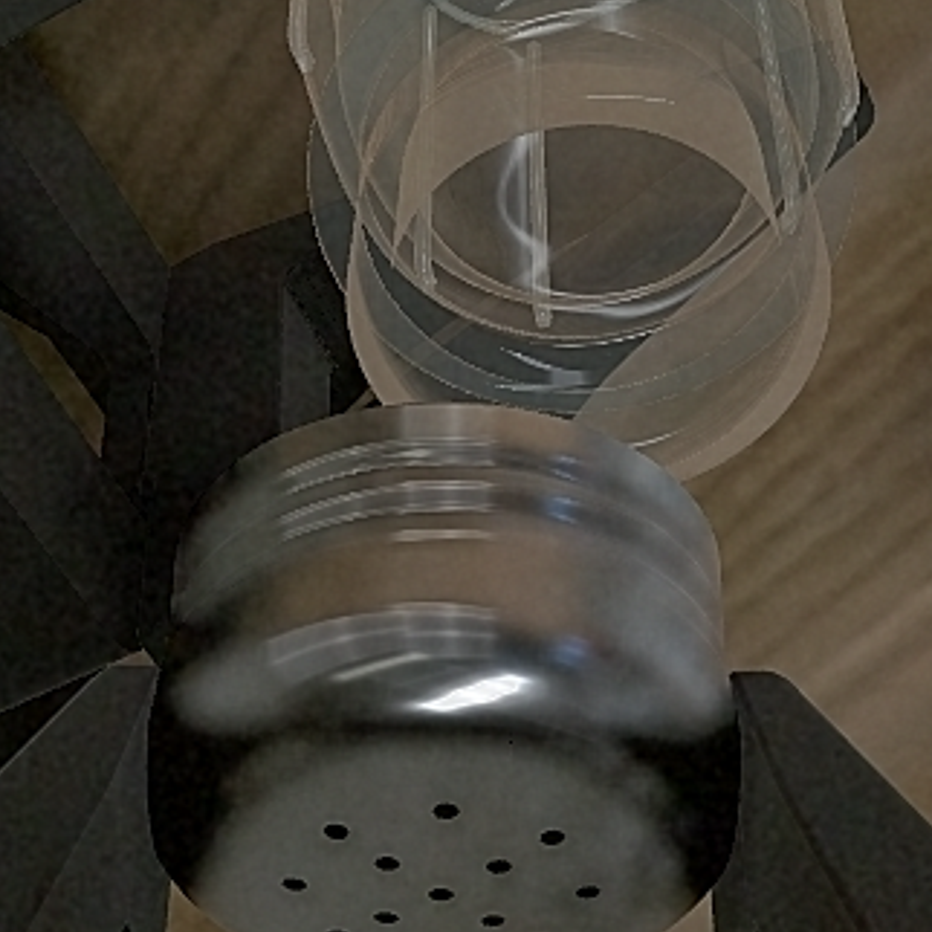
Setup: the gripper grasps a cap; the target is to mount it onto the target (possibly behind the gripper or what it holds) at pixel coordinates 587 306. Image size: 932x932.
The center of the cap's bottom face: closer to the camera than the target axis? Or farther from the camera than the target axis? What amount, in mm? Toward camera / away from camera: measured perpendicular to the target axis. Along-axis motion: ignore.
Farther, 13.4 mm
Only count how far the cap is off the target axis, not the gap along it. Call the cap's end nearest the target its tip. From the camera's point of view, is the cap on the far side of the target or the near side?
The far side
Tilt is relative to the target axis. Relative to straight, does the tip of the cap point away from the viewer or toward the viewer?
toward
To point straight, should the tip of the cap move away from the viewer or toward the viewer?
away
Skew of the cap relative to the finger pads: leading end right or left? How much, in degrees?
0°
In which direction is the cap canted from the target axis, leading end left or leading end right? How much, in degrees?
Left, 1°
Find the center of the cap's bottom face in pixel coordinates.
(447, 583)
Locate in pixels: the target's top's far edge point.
(582, 502)
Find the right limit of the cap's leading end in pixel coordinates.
(719, 582)
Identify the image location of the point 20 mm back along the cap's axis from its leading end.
(442, 874)
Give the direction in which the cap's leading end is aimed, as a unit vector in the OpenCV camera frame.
[0.01, -0.74, 0.67]
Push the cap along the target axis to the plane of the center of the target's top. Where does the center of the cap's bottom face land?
(453, 480)
